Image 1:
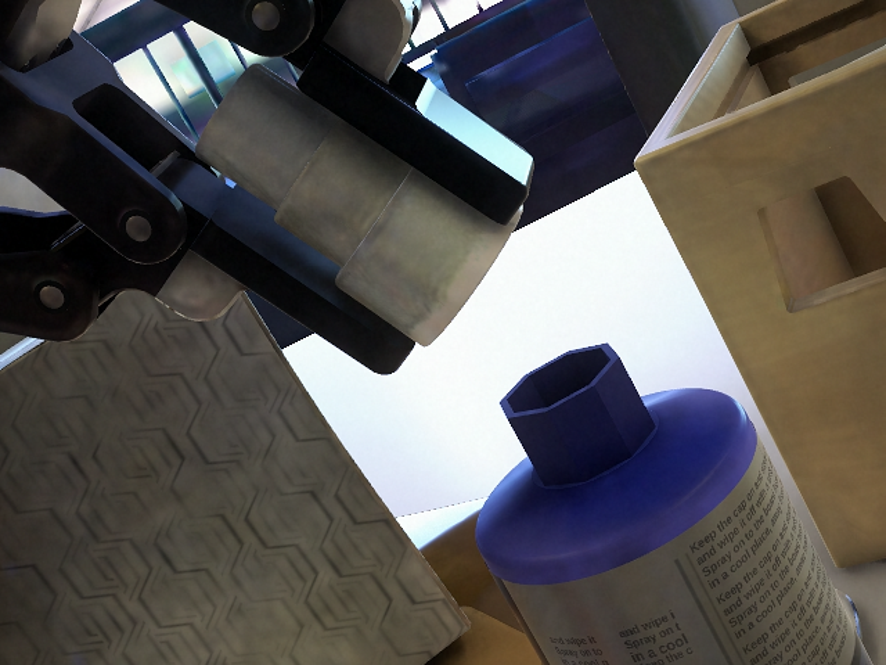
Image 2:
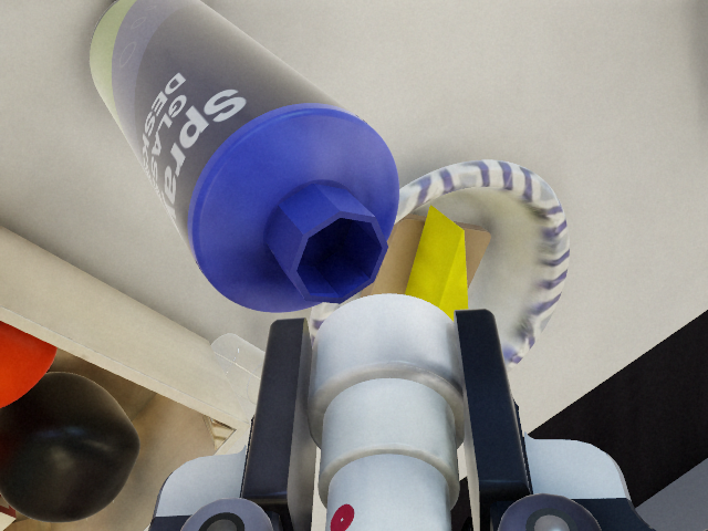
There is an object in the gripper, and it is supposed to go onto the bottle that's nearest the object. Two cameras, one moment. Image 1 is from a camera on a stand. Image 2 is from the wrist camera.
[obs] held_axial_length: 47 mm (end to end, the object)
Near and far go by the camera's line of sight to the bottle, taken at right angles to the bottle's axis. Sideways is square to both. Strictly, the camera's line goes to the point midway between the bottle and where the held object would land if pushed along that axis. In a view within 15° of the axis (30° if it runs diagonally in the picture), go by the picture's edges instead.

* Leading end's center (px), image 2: (387, 351)
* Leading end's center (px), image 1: (474, 276)
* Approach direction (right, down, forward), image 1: [0.47, 0.84, 0.26]
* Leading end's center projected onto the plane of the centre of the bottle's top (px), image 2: (333, 287)
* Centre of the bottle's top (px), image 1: (557, 379)
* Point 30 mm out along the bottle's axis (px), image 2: (416, 341)
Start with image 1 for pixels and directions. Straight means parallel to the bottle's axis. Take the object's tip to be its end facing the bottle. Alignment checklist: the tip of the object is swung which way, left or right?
right
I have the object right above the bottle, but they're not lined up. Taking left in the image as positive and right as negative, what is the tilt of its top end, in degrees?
26.9°
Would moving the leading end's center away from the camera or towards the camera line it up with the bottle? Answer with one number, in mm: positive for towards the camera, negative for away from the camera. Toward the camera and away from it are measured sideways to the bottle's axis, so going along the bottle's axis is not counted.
-5.4
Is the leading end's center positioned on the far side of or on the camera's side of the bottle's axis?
Camera's side
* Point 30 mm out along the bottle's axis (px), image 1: (473, 222)
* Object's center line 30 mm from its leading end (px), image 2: (391, 489)
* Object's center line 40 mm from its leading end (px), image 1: (262, 130)
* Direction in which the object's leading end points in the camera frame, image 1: [0.82, 0.56, 0.10]
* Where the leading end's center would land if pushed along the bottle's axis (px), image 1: (541, 400)
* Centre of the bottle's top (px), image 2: (341, 259)
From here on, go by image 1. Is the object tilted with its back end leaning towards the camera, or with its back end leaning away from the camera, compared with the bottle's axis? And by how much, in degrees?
Away, 7.6 degrees
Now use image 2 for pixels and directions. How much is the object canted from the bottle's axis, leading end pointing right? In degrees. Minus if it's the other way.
24.8
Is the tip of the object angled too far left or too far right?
Too far right
